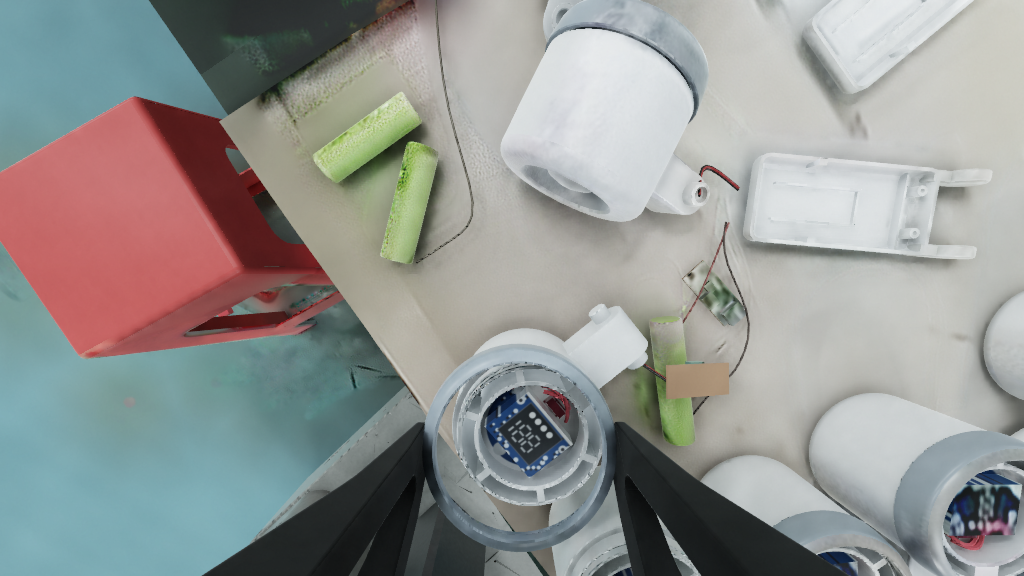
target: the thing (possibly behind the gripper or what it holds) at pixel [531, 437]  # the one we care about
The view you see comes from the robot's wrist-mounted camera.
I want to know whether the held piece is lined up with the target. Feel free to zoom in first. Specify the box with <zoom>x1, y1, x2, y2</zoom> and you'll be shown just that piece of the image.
<zoom>370, 280, 660, 570</zoom>
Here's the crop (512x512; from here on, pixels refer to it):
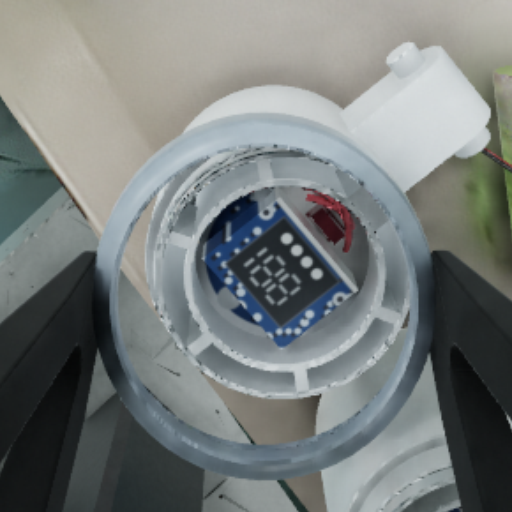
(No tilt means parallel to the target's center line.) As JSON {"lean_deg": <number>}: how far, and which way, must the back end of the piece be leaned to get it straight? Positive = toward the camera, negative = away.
{"lean_deg": -11.5}
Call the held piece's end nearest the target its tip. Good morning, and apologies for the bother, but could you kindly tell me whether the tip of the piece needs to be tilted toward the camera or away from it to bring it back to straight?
Toward
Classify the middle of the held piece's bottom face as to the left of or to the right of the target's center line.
left
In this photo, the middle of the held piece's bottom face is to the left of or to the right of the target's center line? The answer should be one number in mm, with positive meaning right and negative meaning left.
-4.2
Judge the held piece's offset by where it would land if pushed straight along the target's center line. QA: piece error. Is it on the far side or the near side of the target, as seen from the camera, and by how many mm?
Near side, 5.4 mm
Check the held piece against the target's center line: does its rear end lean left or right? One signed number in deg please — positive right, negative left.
-0.3
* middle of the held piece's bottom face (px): [262, 278]
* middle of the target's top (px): [285, 278]
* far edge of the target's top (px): [299, 401]
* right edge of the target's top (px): [415, 263]
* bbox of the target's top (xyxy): [155, 151, 414, 399]
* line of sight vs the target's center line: 28.5°
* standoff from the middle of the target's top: 8.8 mm
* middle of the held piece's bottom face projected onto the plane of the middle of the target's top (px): [261, 255]
